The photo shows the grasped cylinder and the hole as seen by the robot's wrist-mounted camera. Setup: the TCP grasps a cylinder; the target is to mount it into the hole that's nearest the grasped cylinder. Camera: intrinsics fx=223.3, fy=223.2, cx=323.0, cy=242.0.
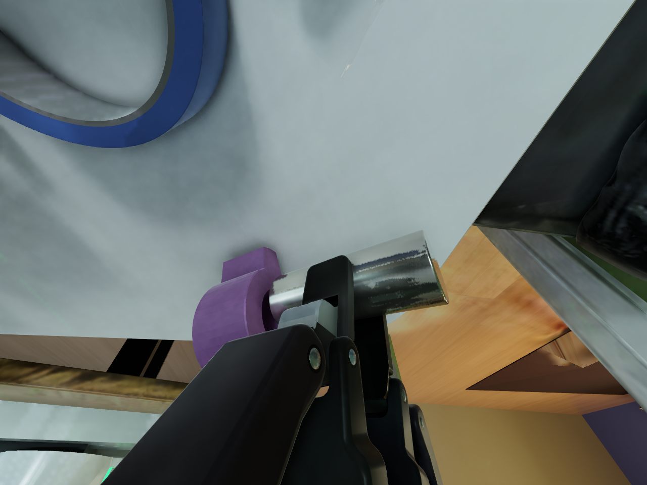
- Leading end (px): (288, 301)
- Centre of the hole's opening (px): (279, 316)
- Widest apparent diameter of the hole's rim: 60 px
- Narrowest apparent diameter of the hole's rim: 31 px
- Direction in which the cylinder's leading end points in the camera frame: [-0.83, 0.31, 0.46]
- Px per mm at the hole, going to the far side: 0.9
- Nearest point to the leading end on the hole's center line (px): (291, 312)
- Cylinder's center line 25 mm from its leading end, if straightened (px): (327, 289)

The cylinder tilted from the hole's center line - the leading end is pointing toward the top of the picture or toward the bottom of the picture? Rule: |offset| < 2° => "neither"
Up

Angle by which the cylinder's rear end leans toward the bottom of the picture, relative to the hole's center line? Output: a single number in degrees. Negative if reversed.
3

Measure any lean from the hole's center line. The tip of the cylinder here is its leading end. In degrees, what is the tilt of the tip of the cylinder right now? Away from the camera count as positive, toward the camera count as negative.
+12°

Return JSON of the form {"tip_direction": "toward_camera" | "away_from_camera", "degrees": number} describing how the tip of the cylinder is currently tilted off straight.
{"tip_direction": "away_from_camera", "degrees": 12}

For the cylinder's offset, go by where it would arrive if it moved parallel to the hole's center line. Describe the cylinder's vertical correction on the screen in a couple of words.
Move it down

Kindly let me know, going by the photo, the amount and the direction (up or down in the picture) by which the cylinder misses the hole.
Up, 6.7 mm
